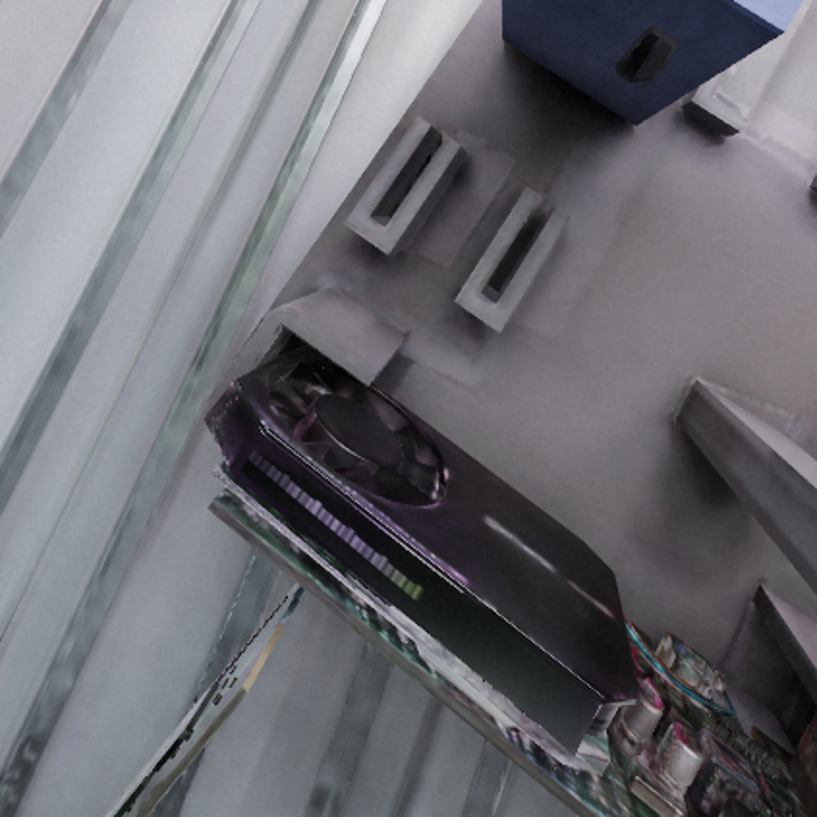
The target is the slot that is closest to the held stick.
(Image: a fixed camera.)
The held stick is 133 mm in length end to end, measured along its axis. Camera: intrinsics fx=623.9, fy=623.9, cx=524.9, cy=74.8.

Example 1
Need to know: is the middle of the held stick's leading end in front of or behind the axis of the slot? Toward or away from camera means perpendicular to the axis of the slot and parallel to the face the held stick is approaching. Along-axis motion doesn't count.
behind
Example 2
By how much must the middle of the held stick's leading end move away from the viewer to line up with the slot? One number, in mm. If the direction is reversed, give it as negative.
-2.1
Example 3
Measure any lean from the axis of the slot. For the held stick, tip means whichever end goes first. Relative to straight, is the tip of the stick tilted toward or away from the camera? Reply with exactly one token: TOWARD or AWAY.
TOWARD
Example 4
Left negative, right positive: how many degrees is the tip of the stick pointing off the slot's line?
7.1°
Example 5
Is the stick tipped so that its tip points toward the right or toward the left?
Its tip points toward the right.
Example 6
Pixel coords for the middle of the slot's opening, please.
(644, 61)
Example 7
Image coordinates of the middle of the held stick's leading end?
(286, 617)
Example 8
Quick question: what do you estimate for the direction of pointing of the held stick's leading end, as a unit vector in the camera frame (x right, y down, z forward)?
[0.64, -0.77, 0.02]
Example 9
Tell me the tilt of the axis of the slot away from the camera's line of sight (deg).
72.1°
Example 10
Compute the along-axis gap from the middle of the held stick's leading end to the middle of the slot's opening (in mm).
130.1 mm
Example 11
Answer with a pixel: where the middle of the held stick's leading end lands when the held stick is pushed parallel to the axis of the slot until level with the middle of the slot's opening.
(639, 61)
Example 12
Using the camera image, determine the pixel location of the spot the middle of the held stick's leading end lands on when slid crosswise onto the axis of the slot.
(286, 627)
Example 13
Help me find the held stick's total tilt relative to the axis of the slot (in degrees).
11.2°
